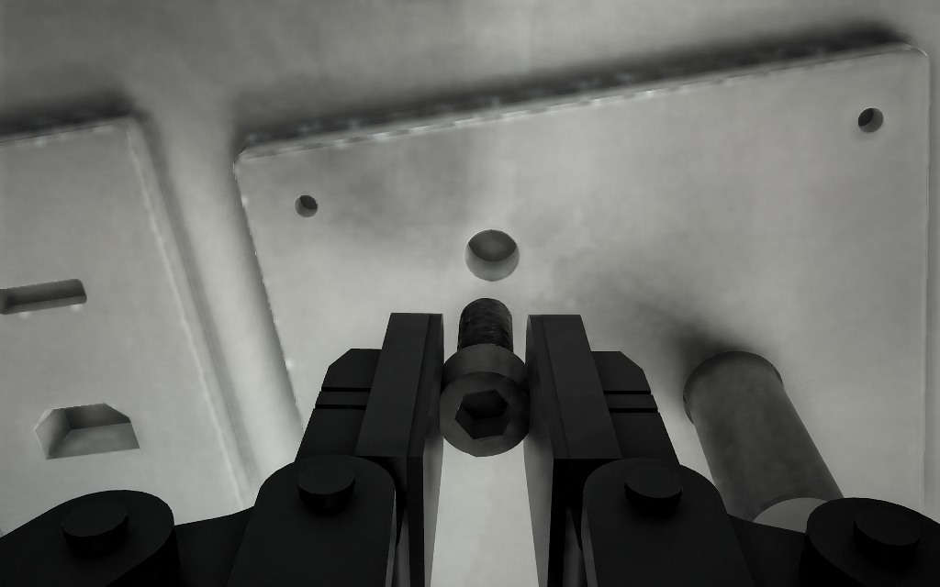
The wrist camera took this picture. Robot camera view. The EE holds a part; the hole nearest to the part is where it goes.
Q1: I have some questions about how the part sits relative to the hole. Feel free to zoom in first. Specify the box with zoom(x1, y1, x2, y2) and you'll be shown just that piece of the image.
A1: zoom(370, 150, 650, 430)
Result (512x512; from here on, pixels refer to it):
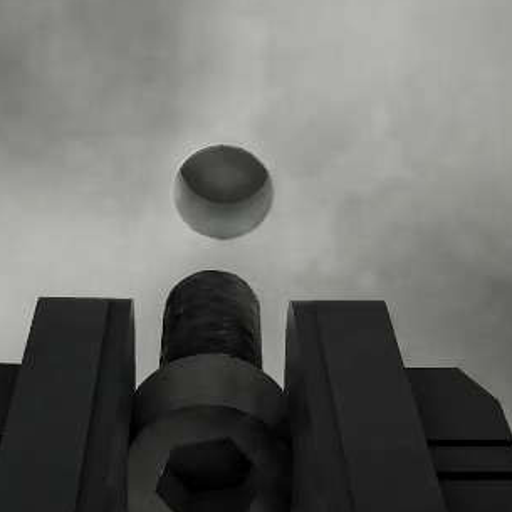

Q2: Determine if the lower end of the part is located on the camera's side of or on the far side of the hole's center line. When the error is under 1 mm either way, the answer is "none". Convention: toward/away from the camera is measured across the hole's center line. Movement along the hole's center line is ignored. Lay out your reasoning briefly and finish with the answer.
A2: Leading end at x=212, y=312, hole at x=222, y=192
Gap along the axis ≈ 14.2 mm
Pushed straight in, it lands at x=217, y=250
Its miss has a component of 58.1 px away from the camera
Scale that way ≈ 10.15 px/mm
Offset = 58.1 / 10.15 = 5.7 mm
Answer: far side

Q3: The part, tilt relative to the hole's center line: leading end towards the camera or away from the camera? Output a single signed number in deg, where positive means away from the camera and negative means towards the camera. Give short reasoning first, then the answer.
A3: Leading end at x=212, y=312
20 mm back along its center line: x=209, y=427
If it were straight, that would be at x=203, y=422
The difference has a component of 3.5 px away from the camera
At about 11.99 px/mm, that's 3.5 / 11.99 = 0.3 mm
Its back end leans asin(0.3 / 20) = 1° that way, so its leading end points towards the camera
Answer: -1

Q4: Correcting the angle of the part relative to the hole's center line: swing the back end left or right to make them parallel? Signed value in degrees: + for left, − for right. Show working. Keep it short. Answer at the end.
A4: Leading end at x=212, y=312
20 mm back along its center line: x=209, y=427
If it were straight, that would be at x=203, y=422
The difference has a component of 7.0 px right
At about 13.51 px/mm, that's 7.0 / 13.51 = 0.5 mm
Its back end leans asin(0.5 / 20) = 1° that way, so its leading end points left
Answer: 1

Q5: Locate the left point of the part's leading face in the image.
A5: x=163, y=309

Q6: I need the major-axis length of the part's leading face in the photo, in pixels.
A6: 97 px

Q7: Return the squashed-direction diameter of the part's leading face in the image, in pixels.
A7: 87 px

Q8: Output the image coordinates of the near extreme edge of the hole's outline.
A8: x=226, y=146

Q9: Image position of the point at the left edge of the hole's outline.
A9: x=173, y=188

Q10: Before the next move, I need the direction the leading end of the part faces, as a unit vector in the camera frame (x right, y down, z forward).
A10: [0.02, -0.39, 0.92]

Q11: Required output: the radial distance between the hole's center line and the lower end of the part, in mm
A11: 5.7 mm
